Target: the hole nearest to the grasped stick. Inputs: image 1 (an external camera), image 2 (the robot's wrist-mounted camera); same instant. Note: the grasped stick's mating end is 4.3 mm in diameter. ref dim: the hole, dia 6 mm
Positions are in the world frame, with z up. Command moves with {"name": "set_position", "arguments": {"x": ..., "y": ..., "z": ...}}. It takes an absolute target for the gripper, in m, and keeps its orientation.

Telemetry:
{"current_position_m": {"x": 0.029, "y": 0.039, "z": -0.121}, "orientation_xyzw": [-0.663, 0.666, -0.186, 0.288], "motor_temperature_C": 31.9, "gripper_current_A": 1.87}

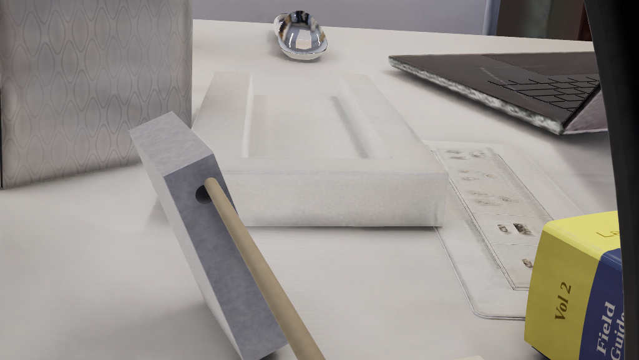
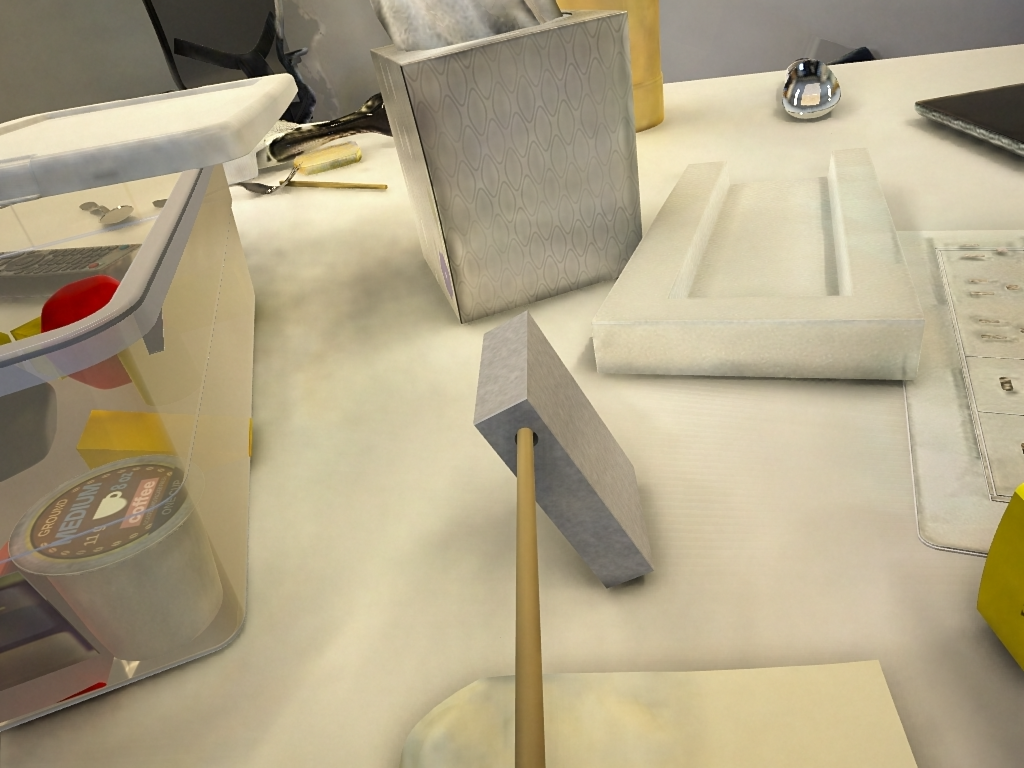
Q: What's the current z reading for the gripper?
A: -0.121 m
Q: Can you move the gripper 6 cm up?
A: {"name": "set_position", "arguments": {"x": 0.029, "y": 0.039, "z": -0.061}}
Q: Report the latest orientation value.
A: [-0.663, 0.666, -0.186, 0.288]
